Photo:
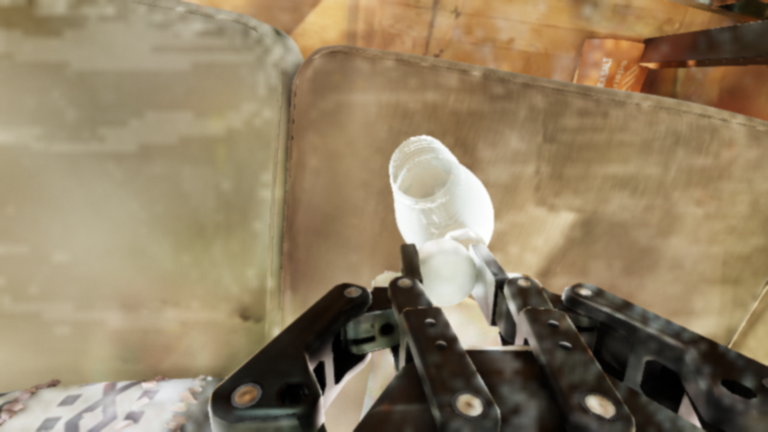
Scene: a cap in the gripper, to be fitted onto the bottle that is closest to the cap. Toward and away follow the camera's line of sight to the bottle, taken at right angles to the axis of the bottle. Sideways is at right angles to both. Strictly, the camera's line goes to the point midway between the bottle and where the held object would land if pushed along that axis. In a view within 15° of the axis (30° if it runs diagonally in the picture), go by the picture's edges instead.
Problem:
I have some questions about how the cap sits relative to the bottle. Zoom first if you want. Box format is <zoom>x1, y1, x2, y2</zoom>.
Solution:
<zoom>340, 200, 520, 380</zoom>
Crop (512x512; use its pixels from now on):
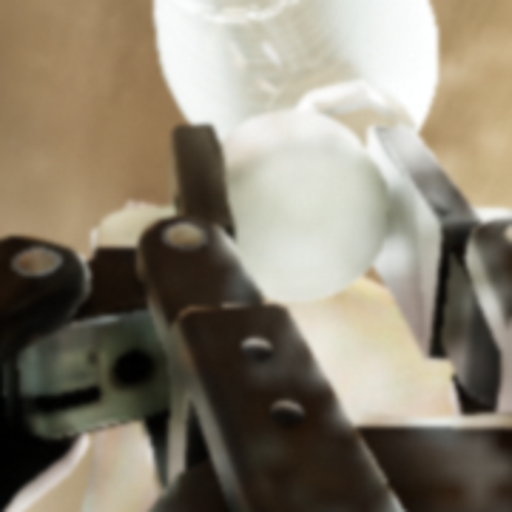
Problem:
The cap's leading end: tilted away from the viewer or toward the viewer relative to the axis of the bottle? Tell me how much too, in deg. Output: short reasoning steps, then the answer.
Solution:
Leading end at (287, 191)
10 mm back along its center line: (298, 216)
If it were straight, that would be at (297, 223)
The difference has a component of 5.6 px toward the viewer
At about 5.38 px/mm, that's 5.6 / 5.38 = 1.0 mm
Its back end leans asin(1.0 / 10) = 6° that way, so its leading end points away from the viewer
So: 6° away
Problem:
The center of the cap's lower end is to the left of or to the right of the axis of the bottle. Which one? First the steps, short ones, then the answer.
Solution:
Leading end at (287, 191), bottle at (355, 162)
Gap along the axis ≈ 7.7 mm
Pushed straight on, it lands at (280, 169)
Its miss has a component of 72.3 px to the left
Scale that way ≈ 5.72 px/mm
Offset = 72.3 / 5.72 = 12.6 mm
So: Left
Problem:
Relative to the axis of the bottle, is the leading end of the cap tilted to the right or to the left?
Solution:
Left
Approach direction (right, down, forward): [-0.01, -0.37, 0.93]
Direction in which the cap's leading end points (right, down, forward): [-0.02, -0.26, 0.97]
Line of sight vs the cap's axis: 25°
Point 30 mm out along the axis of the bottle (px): (401, 259)
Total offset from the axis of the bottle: 13.2 mm
